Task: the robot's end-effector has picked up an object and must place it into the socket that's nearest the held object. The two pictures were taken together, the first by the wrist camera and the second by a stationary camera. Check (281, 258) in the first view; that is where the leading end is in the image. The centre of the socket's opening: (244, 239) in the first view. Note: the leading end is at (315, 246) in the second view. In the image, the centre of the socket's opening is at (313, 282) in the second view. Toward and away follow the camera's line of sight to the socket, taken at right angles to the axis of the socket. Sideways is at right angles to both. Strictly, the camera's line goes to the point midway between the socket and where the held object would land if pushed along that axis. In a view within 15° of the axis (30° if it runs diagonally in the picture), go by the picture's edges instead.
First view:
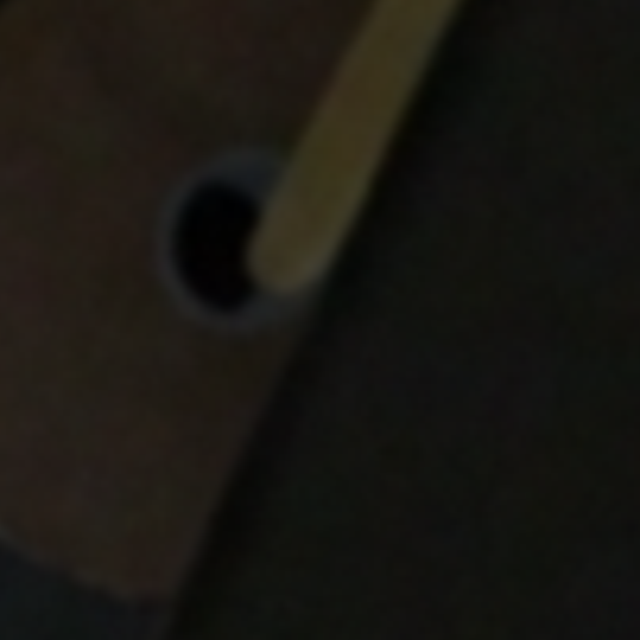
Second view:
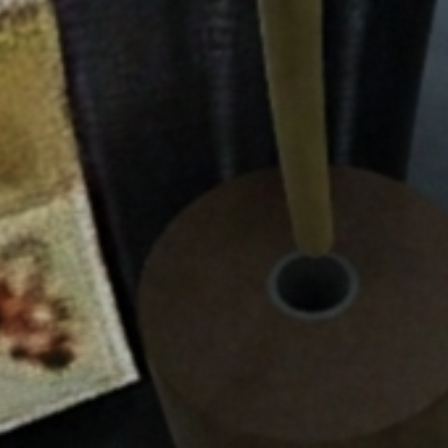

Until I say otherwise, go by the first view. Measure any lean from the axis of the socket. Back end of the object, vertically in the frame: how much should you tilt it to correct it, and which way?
6°, down
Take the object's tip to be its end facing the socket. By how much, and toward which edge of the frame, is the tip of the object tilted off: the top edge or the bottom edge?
6° toward the bottom edge
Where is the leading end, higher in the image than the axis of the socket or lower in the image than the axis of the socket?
lower
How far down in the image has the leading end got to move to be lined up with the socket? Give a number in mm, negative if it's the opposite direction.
-1.0
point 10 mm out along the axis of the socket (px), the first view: (260, 234)
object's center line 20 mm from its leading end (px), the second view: (295, 82)
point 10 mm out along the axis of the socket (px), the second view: (311, 209)
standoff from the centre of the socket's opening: 3.1 mm
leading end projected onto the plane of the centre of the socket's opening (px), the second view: (316, 268)
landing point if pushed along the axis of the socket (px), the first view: (276, 259)
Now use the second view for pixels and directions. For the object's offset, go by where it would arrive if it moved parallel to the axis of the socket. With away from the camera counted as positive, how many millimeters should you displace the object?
-2.0 mm
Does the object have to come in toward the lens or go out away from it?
in
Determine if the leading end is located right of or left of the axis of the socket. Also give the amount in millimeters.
right, 0.3 mm
